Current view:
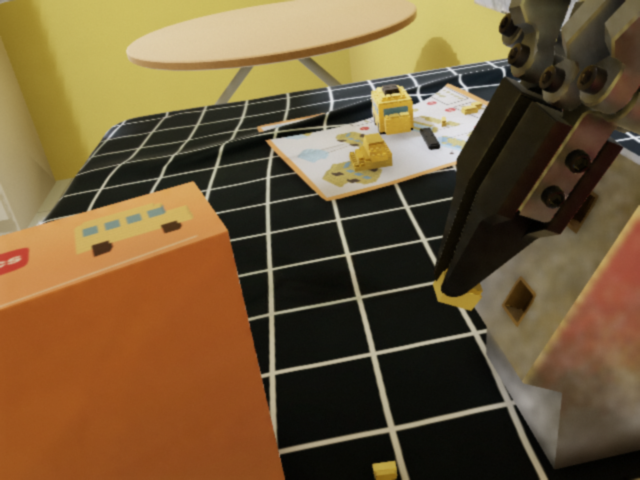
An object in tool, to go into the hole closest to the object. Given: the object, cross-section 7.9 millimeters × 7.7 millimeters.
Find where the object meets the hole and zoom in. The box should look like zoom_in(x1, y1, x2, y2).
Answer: zoom_in(410, 210, 580, 380)
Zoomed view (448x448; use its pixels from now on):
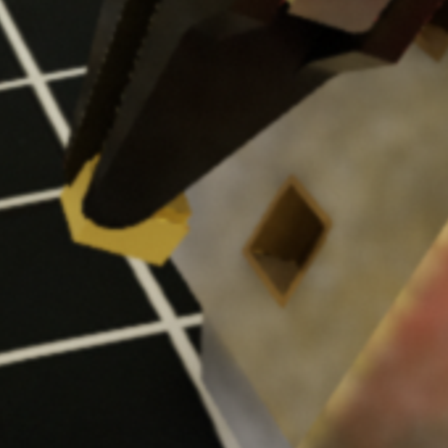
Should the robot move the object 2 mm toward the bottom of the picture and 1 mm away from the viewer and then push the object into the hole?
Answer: No. That move goes the wrong way. Roll the object 11° anticlockwise, as seen from its back end. Shift the object 2 mm toward the top of the picture and 1 mm away from the viewer. Then push it straight in.
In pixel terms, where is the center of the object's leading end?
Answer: (170, 219)
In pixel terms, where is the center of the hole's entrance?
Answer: (286, 239)
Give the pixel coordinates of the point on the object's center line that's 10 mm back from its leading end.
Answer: (95, 197)
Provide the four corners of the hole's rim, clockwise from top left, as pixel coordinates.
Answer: (289, 181), (327, 227), (283, 298), (248, 249)
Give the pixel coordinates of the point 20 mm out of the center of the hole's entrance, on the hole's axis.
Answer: (142, 198)
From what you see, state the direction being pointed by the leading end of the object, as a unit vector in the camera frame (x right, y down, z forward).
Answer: [0.92, 0.27, 0.28]
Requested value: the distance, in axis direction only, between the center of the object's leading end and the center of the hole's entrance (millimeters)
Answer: 16 mm
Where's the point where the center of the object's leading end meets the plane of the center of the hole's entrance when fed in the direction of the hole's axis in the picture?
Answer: (287, 252)
